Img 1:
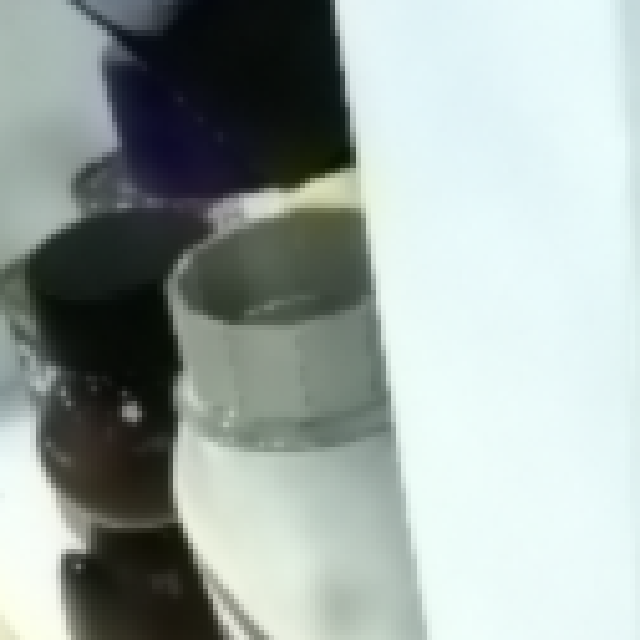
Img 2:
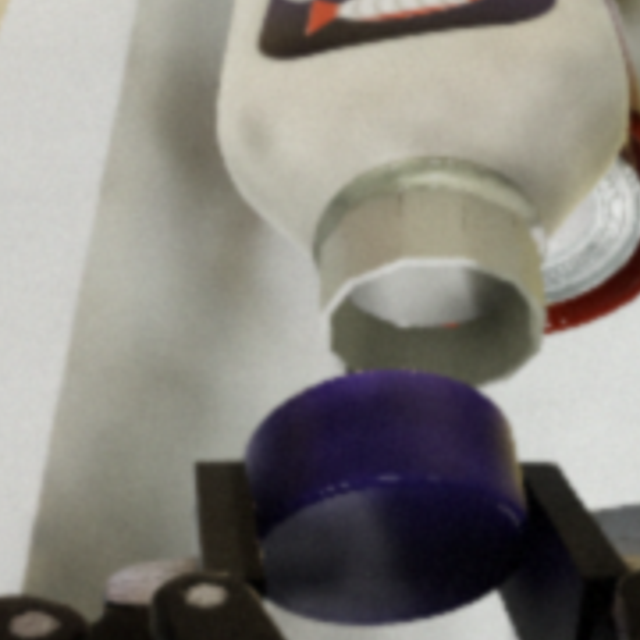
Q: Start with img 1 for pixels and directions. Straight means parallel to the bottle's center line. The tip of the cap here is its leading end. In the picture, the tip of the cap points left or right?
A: right
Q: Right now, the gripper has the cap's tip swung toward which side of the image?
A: Right
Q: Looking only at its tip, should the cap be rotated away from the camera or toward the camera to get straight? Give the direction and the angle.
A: Away from the camera, 5.3°
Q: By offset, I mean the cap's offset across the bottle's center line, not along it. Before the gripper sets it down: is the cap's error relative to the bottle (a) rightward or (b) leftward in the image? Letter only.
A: a
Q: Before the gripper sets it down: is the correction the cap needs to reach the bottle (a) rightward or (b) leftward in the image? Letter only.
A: b
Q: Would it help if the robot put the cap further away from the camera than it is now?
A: Yes
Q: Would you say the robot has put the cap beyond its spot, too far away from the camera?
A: No
